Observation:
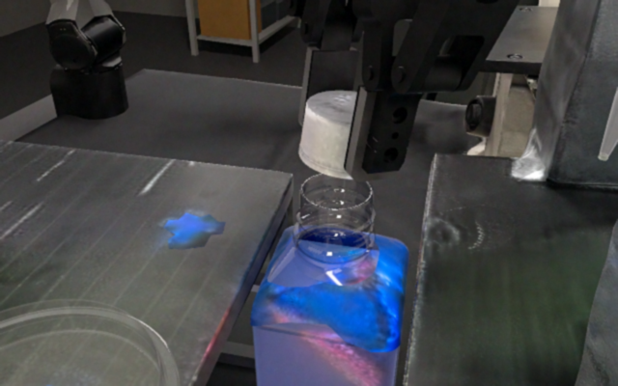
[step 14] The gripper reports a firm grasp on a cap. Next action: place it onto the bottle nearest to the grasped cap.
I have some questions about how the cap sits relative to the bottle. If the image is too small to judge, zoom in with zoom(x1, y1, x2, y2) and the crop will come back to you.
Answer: zoom(290, 80, 450, 240)
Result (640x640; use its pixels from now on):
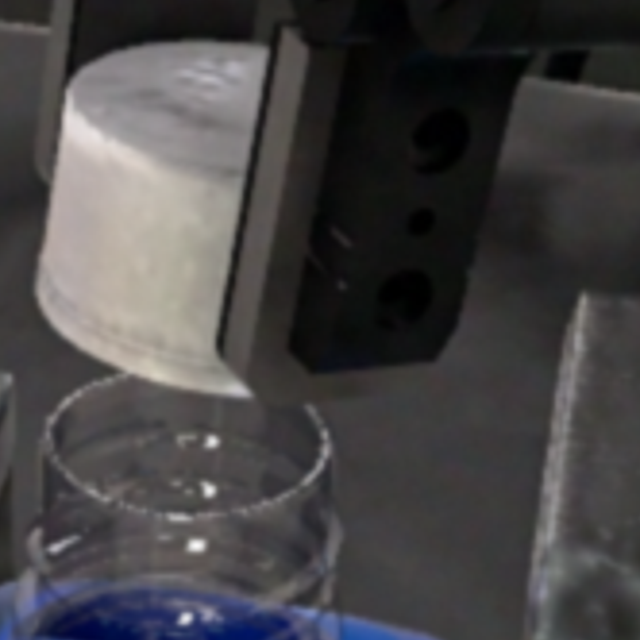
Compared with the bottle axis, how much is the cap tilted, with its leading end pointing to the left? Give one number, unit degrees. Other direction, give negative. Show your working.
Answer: Leading end at [222, 306]
20 mm back along its center line: [247, 135]
If it were straight, that would be at [228, 136]
The difference has a component of 19.5 px to the right
At about 9.6 px/mm, that's 19.5 / 9.6 = 2.0 mm
Its rear end leans asin(2.0 / 20) = 6° that way, so its leading end points to the left
Answer: 6
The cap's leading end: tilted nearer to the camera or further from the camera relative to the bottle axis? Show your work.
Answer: Leading end at [222, 306]
20 mm back along its center line: [247, 135]
If it were straight, that would be at [228, 136]
The difference has a component of 2.2 px further from the camera
At about 3.86 px/mm, that's 2.2 / 3.86 = 0.6 mm
Its rear end leans asin(0.6 / 20) = 2° that way, so its leading end points nearer to the camera
Answer: nearer
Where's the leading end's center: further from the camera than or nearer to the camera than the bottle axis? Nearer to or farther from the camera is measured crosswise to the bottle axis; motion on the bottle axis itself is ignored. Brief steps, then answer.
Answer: Leading end at [222, 306], bottle at [187, 436]
Gap along the axis ≈ 15.8 mm
Pushed straight on, it lands at [218, 430]
Its miss has a component of 6.9 px further from the camera
Scale that way ≈ 4.59 px/mm
Offset = 6.9 / 4.59 = 1.5 mm
Answer: further
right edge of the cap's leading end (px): [408, 328]
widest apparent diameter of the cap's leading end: 374 px
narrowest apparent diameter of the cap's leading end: 164 px
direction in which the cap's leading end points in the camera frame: [-0.10, 0.86, 0.50]
